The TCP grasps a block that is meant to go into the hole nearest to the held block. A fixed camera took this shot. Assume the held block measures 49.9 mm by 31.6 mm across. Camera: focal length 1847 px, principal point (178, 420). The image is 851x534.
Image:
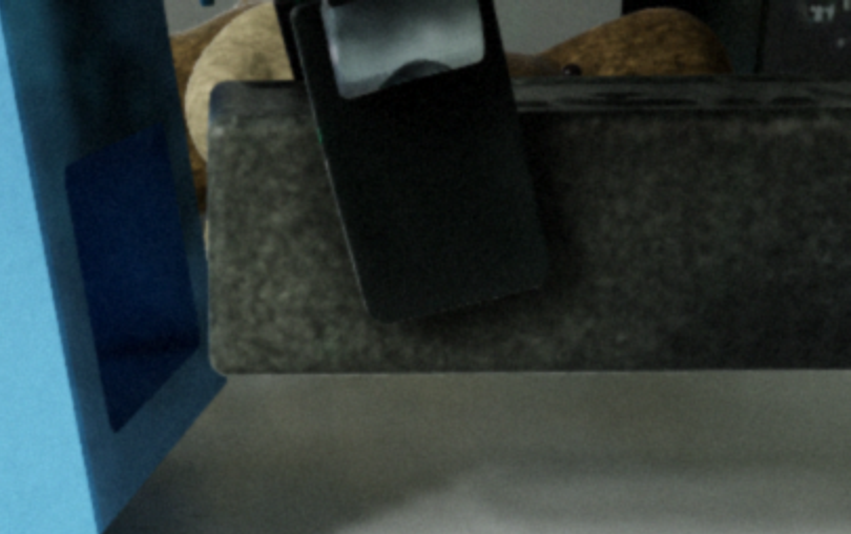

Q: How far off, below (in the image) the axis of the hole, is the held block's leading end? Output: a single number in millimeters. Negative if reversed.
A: -5.1

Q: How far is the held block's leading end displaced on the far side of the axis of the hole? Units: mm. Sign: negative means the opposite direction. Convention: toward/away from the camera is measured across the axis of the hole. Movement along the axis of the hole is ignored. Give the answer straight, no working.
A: -1.4

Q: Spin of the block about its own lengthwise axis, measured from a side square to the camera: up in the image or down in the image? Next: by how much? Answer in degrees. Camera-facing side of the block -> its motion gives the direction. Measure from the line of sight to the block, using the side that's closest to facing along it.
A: Down, 9°

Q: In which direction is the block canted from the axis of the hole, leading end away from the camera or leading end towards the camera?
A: Towards

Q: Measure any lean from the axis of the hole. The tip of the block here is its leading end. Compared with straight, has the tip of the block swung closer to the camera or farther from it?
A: closer

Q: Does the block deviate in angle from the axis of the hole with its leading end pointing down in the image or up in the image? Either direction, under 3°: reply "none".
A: Up

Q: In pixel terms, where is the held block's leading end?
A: (209, 217)

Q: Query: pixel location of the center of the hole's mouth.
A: (139, 266)

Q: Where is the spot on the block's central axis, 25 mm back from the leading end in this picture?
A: (399, 215)

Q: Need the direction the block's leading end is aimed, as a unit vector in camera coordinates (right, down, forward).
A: [-1.00, 0.01, 0.03]

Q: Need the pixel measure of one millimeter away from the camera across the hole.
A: 2.0

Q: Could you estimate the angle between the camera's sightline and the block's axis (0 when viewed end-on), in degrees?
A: 90°

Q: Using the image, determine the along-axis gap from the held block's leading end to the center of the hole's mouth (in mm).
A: 10.7 mm

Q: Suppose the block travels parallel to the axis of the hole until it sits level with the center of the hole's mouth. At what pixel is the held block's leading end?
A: (131, 228)
